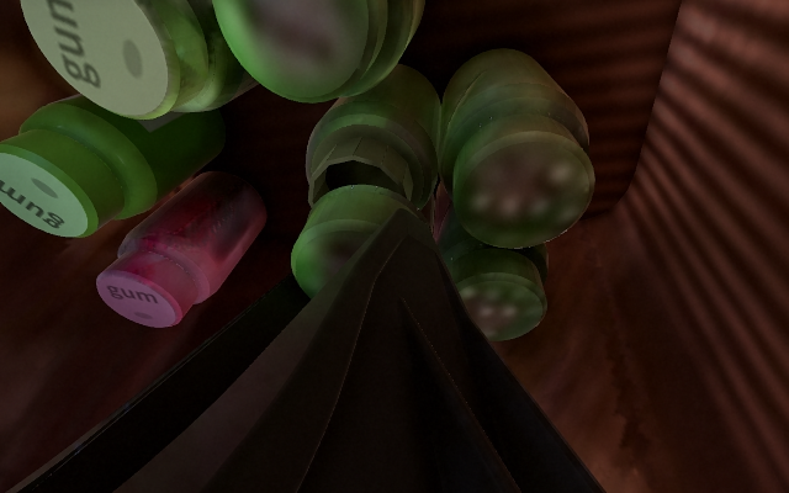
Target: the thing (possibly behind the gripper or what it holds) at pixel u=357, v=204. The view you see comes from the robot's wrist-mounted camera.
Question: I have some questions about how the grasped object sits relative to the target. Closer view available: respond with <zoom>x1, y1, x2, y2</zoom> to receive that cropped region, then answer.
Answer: <zoom>260, 100, 520, 360</zoom>
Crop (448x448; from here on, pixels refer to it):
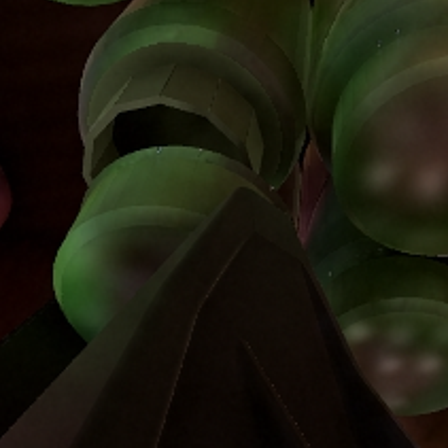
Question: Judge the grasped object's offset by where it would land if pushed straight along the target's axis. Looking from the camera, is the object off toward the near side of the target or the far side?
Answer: Far side
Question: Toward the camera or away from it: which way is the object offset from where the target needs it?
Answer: Away
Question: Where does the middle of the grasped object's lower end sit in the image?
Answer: (187, 243)
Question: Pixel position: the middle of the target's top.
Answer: (168, 179)
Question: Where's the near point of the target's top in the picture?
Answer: (192, 102)
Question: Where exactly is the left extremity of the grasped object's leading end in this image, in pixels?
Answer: (80, 207)
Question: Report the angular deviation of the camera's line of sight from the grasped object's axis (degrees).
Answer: 40°
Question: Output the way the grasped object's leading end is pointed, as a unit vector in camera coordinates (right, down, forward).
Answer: [0.12, -0.63, 0.76]
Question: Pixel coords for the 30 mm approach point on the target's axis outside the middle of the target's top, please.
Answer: (122, 293)
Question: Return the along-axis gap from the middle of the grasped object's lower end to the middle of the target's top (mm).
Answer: 8.0 mm
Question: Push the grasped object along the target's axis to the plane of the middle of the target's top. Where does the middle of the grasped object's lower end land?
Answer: (195, 217)
